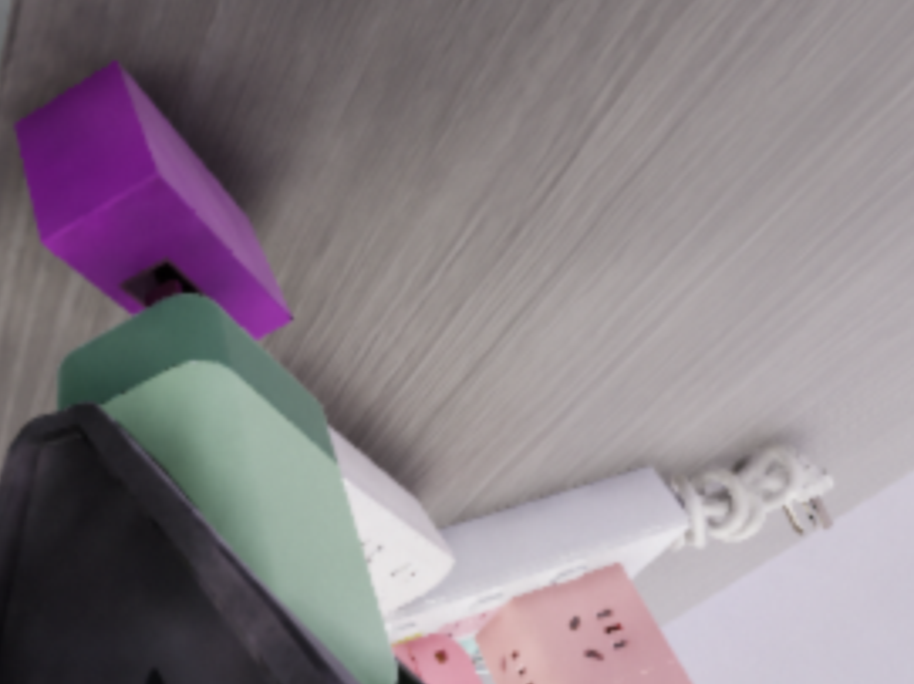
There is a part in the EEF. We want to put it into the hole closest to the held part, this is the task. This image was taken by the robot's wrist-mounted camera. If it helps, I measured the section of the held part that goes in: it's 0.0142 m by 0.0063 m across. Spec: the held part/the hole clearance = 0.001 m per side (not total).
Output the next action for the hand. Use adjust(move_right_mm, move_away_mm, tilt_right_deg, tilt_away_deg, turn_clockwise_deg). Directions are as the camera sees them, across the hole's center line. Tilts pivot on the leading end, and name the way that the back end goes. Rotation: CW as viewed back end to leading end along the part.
adjust(-1.6, 0.0, 8, 8, 4)
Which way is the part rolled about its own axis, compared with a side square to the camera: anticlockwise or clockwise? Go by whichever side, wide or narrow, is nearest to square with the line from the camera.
anticlockwise
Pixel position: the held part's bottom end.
[183, 307]
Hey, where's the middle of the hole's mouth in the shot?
[169, 295]
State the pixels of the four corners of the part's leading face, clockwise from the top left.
[143, 294], [175, 276], [222, 320], [191, 337]
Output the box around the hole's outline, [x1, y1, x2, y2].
[124, 261, 211, 326]
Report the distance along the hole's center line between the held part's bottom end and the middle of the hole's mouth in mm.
3.3 mm
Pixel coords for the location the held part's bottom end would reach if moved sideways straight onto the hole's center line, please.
[174, 310]
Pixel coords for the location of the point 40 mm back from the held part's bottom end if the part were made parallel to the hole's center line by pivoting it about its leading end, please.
[262, 534]
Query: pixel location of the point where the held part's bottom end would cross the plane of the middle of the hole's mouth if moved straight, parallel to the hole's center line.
[178, 292]
